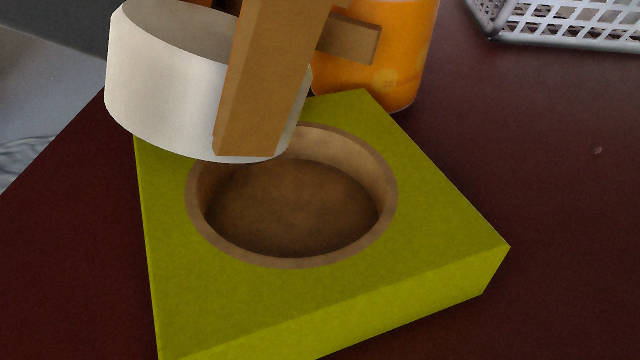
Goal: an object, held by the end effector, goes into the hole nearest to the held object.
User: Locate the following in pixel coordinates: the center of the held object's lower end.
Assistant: (205, 112)

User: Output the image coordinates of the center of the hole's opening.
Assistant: (293, 180)

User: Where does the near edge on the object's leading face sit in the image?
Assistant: (205, 160)

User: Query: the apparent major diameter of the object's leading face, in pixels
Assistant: 191

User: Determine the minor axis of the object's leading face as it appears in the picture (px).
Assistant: 79

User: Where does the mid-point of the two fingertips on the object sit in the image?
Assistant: (205, 86)

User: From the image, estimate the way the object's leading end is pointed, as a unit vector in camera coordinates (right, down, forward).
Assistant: [-0.35, 0.80, 0.49]

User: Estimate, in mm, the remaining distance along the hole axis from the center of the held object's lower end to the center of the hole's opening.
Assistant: 11 mm

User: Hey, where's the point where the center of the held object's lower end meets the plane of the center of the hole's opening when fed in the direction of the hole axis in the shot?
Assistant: (210, 143)

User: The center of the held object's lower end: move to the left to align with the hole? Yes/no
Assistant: No

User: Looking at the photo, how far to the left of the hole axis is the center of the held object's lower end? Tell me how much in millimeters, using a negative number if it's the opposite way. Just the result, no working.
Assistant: 23

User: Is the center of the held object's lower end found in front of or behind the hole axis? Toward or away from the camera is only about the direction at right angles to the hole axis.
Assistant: Behind

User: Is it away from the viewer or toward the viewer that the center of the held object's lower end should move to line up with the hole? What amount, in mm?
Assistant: 20 mm toward

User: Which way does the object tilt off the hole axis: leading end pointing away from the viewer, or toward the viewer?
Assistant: Toward

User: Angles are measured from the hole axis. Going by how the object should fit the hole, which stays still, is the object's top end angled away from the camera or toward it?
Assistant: The top end is angled 8 degrees away from the camera.

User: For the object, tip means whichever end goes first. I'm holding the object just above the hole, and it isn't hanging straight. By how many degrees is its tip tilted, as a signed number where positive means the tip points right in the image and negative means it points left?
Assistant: -19°

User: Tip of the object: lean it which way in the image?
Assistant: Right
